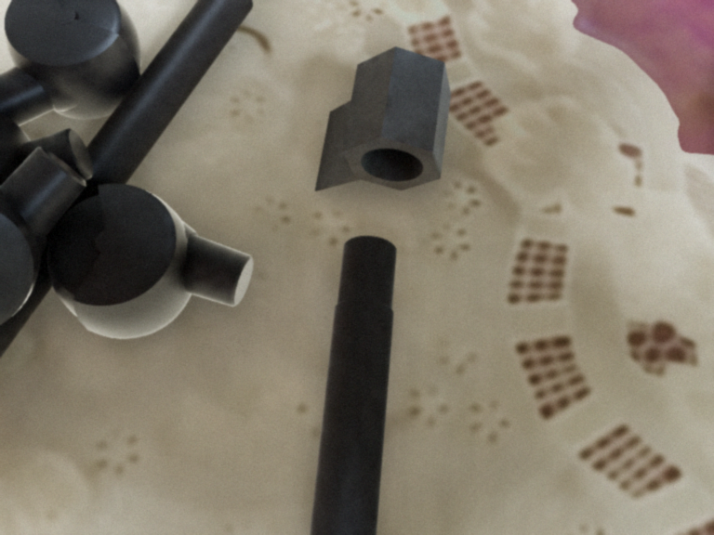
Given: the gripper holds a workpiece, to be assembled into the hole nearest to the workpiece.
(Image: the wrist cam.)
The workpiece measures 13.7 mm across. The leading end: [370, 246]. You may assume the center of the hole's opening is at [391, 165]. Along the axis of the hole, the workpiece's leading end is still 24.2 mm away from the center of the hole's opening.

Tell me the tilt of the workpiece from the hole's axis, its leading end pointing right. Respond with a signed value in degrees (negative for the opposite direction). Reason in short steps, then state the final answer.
Leading end at [370, 246]
50 mm back along its center line: [350, 456]
If it were straight, that would be at [337, 455]
The difference has a component of 12.7 px right
At about 4.64 px/mm, that's 12.7 / 4.64 = 2.7 mm
Its tail end leans asin(2.7 / 50) = 3° that way, so its leading end points left
Answer: -3
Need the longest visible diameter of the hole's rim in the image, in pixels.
63
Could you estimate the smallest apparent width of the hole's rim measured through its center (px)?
32
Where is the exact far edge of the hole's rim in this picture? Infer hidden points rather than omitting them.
[389, 180]
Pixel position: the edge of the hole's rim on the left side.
[360, 160]
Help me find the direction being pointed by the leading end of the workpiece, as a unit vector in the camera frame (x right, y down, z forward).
[0.09, -0.92, 0.39]
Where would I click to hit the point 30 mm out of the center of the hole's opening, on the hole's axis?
[375, 273]
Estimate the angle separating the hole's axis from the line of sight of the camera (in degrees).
60
